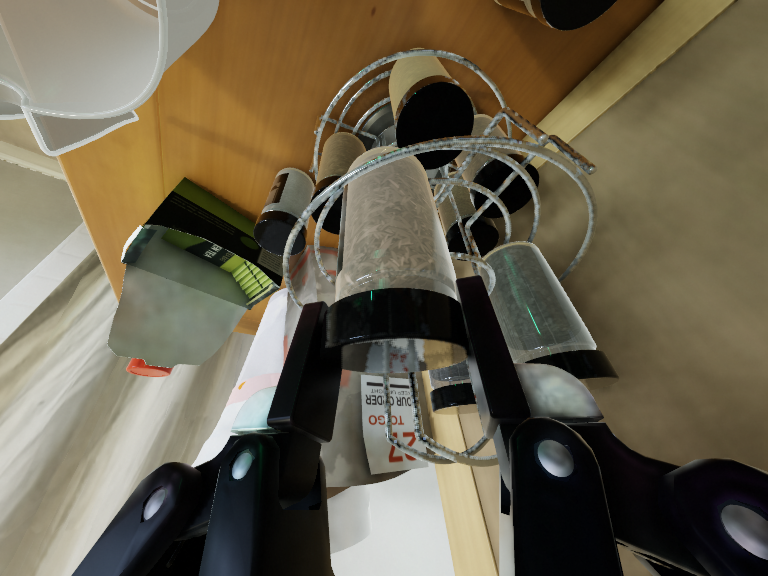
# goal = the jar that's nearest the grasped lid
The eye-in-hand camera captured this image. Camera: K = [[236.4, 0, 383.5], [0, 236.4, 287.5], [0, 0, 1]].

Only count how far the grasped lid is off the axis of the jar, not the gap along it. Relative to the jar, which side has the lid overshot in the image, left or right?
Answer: Left
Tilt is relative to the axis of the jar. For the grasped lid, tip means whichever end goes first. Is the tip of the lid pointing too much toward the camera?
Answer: Yes
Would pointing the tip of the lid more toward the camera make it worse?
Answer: Yes
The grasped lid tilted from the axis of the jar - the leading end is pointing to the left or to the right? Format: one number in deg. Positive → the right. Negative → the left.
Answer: +2
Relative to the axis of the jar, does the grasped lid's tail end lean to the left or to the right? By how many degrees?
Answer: 2 degrees left
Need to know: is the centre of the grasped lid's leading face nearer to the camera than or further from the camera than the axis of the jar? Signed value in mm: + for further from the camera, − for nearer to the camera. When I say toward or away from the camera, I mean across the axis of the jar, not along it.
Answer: +0.1
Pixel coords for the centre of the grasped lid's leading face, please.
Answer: [393, 320]
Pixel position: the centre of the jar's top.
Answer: [397, 311]
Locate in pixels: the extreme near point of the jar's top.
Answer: [394, 272]
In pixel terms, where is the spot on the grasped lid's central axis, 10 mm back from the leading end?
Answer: [395, 351]
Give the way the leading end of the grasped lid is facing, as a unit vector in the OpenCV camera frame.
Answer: [-0.02, -0.87, 0.49]
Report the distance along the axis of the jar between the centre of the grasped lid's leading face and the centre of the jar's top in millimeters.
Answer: 3.5 mm
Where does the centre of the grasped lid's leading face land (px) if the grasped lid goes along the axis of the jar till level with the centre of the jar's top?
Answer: [393, 311]
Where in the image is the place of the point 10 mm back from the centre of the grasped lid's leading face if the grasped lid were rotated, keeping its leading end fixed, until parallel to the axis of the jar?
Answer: [396, 350]
